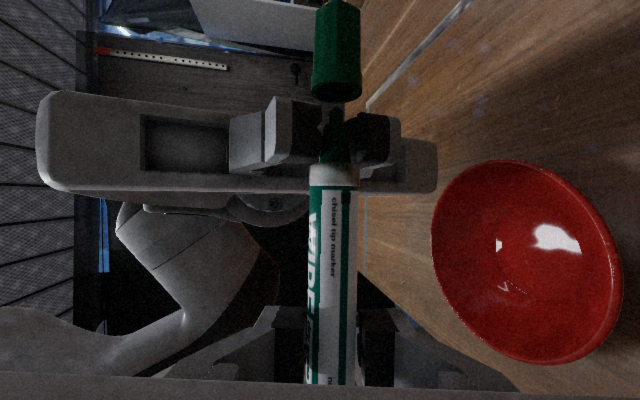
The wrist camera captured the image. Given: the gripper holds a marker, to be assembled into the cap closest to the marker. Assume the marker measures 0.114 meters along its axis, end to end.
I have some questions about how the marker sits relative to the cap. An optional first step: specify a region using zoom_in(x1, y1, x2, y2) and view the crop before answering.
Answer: zoom_in(250, 30, 420, 200)
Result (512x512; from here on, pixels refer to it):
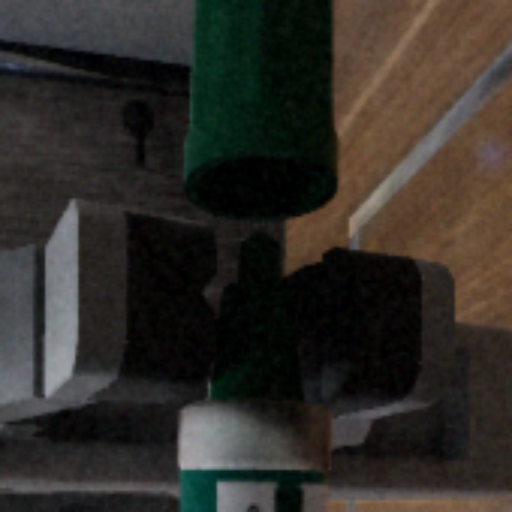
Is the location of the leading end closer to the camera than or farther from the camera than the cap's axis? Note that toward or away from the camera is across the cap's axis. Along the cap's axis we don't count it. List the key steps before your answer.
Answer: Leading end at (259, 226), cap at (260, 189)
Gap along the axis ≈ 5.7 mm
Pushed straight in, it lands at (260, 176)
Its miss has a component of 13.8 px closer to the camera
Scale that way ≈ 4.18 px/mm
Offset = 13.8 / 4.18 = 3.3 mm
So: Closer
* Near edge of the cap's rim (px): (261, 156)
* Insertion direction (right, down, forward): [0.01, -1.00, 0.02]
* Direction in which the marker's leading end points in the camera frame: [0.02, -1.00, -0.02]
